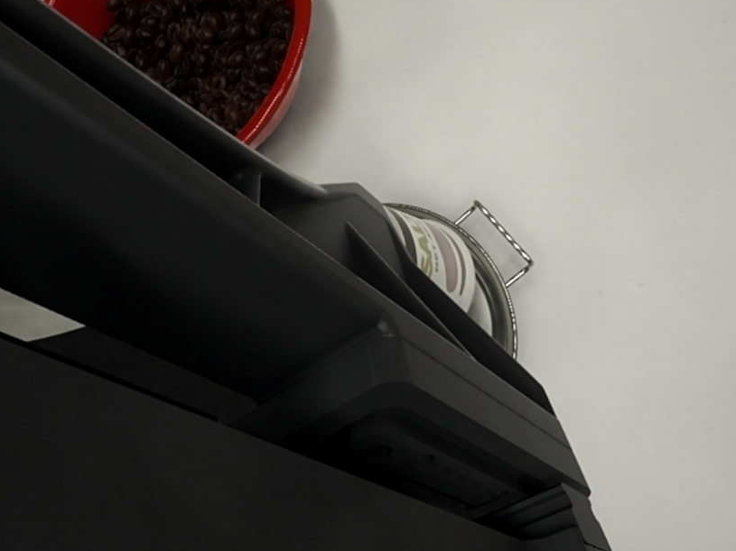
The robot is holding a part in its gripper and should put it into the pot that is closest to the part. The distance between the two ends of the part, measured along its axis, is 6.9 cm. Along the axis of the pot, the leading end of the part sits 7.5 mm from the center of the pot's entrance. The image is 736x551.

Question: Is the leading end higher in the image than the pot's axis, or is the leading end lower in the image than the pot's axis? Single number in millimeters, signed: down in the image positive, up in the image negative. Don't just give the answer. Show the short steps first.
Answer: Leading end at (417, 279), pot at (382, 329)
Gap along the axis ≈ 7.5 mm
Pushed straight in, it lands at (420, 280)
Its miss has a component of 49.1 px up in the image
Scale that way ≈ 2.68 px/mm
Offset = 49.1 / 2.68 = 18.3 mm
So: -18.3

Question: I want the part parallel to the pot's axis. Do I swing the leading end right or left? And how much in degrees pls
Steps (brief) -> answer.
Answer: Leading end at (417, 279)
10 mm back along its center line: (404, 276)
If it were straight, that would be at (411, 278)
The difference has a component of 7.3 px left
At about 2.78 px/mm, that's 7.3 / 2.78 = 2.6 mm
Its tail end leans asin(2.6 / 10) = 15° that way, so its leading end points right
So: 15 deg left

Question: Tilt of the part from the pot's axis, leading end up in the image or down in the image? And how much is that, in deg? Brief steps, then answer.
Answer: Leading end at (417, 279)
10 mm back along its center line: (404, 276)
If it were straight, that would be at (411, 278)
The difference has a component of 2.8 px up in the image
At about 2.88 px/mm, that's 2.8 / 2.88 = 1.0 mm
Its tail end leans asin(1.0 / 10) = 6° that way, so its leading end points down in the image
So: 6 deg down

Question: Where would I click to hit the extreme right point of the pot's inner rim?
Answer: (512, 331)

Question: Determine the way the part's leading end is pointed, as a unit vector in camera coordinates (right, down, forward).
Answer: [0.55, 0.29, 0.79]

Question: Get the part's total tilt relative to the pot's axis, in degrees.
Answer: 16
